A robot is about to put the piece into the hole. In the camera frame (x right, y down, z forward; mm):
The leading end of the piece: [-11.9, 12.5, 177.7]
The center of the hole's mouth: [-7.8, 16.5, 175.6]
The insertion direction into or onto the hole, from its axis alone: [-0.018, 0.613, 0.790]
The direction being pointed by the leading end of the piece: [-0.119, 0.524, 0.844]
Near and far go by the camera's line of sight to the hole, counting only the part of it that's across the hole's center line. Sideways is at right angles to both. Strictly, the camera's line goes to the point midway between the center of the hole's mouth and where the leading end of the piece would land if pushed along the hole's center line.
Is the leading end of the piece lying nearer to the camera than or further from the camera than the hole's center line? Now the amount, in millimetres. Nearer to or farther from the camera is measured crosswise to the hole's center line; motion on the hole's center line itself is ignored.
further, 4.8 mm

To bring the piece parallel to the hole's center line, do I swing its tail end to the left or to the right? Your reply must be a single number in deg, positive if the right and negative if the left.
-5

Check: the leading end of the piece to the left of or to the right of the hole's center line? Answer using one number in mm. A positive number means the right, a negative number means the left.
-3.8

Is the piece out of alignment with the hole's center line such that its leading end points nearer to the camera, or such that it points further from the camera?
further
